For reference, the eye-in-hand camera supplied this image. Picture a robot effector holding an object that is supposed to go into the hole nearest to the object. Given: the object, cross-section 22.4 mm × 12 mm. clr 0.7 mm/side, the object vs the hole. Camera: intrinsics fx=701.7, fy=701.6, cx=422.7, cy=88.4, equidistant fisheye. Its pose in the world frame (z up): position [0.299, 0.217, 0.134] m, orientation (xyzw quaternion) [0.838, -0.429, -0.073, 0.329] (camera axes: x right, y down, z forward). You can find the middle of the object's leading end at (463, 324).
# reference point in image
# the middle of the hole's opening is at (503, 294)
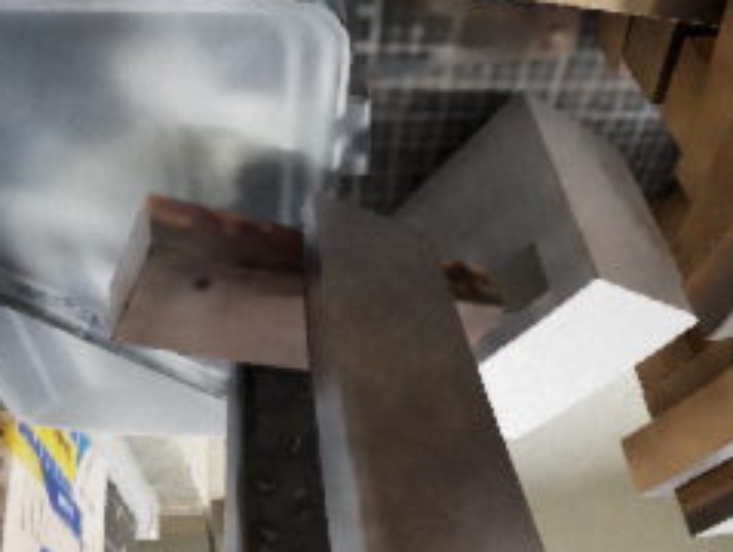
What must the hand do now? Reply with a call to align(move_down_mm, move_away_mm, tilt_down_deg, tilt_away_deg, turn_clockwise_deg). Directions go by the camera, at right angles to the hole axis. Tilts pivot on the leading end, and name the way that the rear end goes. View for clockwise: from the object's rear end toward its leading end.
align(-8.6, 6.7, -8, 1, 11)
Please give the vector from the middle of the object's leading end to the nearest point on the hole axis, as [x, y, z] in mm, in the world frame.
[1.2, 0.0, -10.8]
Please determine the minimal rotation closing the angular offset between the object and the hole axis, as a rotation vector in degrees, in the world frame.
[-6, 0, -5]
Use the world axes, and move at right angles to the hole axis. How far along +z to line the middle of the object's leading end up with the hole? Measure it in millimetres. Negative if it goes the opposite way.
-10.8
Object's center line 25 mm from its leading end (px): (356, 310)
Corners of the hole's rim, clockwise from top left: (462, 298), (533, 240), (549, 289), (473, 346)
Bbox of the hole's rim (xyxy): [462, 240, 549, 346]
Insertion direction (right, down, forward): [0.77, 0.42, 0.49]
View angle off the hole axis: 48 degrees
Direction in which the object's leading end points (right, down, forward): [0.79, 0.29, 0.54]
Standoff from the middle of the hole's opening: 13.7 mm
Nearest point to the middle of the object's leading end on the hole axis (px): (457, 278)
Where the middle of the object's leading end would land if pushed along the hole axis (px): (510, 338)
